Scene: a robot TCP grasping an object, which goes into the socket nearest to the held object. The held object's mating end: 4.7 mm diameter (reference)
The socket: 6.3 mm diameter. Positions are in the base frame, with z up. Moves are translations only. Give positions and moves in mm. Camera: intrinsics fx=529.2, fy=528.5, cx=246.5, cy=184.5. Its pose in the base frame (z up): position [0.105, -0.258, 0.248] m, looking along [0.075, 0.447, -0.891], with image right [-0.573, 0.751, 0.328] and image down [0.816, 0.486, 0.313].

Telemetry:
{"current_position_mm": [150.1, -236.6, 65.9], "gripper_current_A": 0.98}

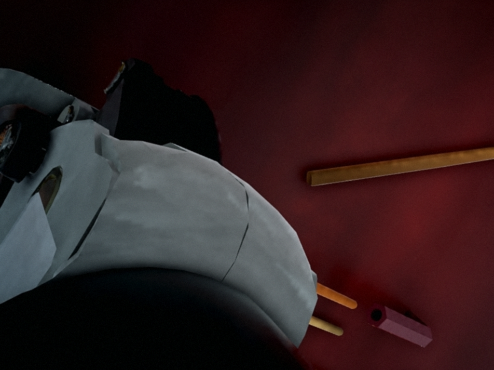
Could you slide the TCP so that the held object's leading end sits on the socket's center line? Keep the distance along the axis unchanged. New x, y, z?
[148.2, -235.4, 72.1]
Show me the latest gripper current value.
0.98 A
